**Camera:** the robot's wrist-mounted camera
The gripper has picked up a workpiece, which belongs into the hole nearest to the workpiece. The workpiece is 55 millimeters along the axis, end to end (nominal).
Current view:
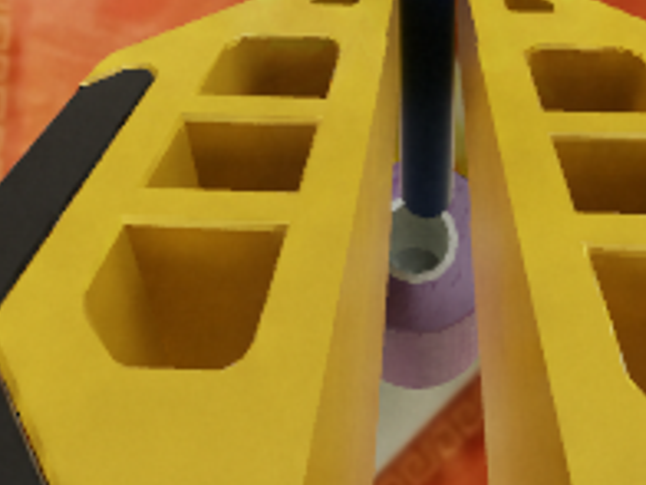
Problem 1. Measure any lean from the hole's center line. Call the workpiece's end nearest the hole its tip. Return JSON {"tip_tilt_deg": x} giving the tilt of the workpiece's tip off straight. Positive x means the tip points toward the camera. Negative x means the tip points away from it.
{"tip_tilt_deg": 5}
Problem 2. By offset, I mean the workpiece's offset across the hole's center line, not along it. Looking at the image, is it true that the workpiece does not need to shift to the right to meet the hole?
Yes
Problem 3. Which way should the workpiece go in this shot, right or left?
It should go left.
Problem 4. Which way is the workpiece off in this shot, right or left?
It's off to the right.
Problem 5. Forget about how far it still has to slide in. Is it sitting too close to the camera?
Yes
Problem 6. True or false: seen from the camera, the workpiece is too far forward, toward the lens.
True
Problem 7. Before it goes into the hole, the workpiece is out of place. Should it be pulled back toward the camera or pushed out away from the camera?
Pushed out
